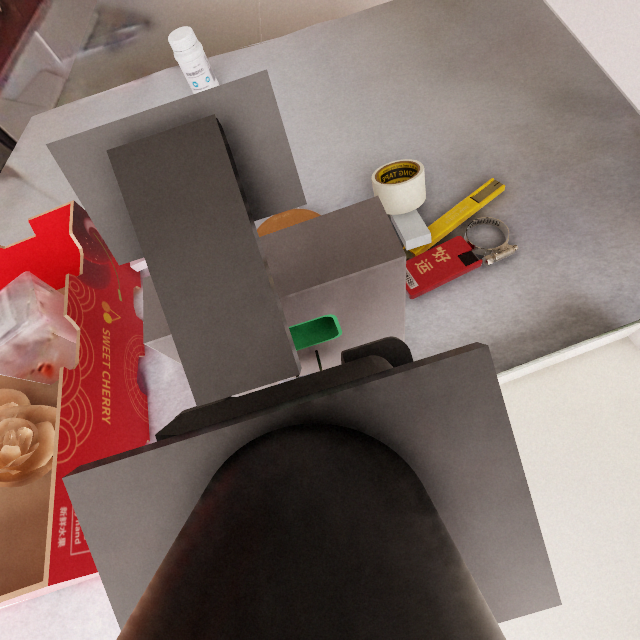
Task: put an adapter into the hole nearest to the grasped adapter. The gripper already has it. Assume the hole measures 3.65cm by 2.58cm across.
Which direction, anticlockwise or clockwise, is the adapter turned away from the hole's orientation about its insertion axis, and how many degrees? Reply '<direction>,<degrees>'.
clockwise,8
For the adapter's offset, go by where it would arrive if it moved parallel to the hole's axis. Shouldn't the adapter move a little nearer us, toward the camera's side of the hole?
Yes
